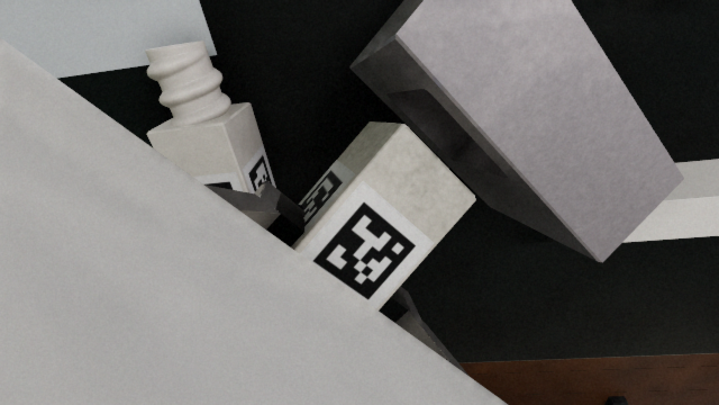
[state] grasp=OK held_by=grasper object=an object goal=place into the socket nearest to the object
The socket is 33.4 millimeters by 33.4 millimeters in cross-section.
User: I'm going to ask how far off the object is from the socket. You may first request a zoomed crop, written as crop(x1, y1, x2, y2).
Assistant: crop(290, 80, 600, 390)
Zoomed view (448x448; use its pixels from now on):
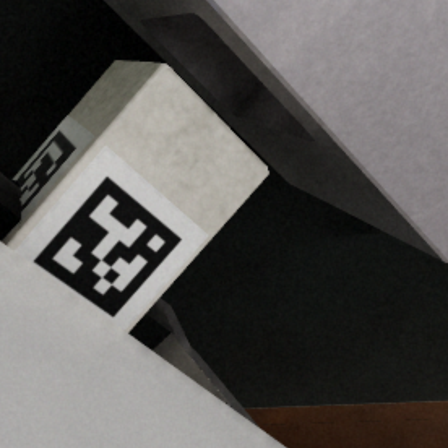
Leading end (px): [187, 109]
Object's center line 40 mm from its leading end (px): [60, 255]
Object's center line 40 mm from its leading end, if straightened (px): [61, 253]
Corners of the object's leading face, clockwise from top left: [116, 57], [165, 60], [273, 171], [202, 141]
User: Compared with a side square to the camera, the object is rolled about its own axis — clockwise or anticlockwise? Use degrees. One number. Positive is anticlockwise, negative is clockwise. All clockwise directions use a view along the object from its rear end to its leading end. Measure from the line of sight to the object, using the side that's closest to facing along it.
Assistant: -23
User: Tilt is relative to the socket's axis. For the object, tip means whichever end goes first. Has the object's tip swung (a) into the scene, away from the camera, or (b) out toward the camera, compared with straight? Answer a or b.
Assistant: a
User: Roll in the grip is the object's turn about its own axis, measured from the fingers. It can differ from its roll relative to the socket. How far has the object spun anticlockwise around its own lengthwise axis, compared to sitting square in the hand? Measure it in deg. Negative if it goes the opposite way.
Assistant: -1
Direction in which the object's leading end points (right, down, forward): [0.65, -0.76, -0.04]
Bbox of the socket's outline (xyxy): [137, 12, 319, 144]
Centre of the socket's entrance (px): [218, 75]
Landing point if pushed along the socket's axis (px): [217, 75]
